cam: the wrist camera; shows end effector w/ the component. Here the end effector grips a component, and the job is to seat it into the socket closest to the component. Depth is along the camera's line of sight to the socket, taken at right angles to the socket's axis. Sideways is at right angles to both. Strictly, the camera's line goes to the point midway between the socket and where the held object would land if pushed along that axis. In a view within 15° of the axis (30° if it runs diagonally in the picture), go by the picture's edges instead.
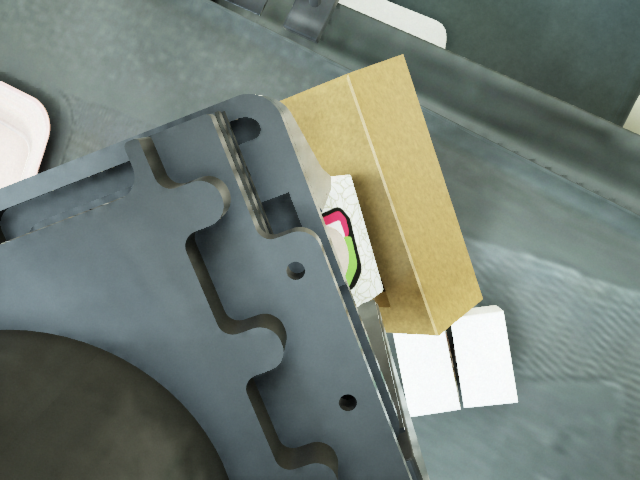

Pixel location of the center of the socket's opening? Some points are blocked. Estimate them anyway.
[345, 252]

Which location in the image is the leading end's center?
[342, 233]

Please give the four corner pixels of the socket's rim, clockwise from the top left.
[300, 199], [349, 189], [392, 307], [341, 306]

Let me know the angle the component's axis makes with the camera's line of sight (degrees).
50

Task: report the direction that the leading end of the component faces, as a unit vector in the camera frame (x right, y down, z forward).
[0.68, -0.39, 0.62]

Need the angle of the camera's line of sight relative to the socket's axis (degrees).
51

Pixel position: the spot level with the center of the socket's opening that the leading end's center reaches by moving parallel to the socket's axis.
[349, 229]

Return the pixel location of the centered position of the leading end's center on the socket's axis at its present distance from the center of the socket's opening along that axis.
[338, 256]

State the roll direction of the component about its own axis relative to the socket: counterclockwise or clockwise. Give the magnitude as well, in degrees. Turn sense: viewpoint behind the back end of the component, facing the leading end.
5° clockwise

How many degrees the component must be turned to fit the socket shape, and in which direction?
5° counterclockwise

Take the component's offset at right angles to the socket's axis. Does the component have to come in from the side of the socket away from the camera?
No

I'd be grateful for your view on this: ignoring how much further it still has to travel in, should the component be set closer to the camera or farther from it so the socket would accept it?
farther

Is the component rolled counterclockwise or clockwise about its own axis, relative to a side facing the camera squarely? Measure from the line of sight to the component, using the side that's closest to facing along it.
clockwise
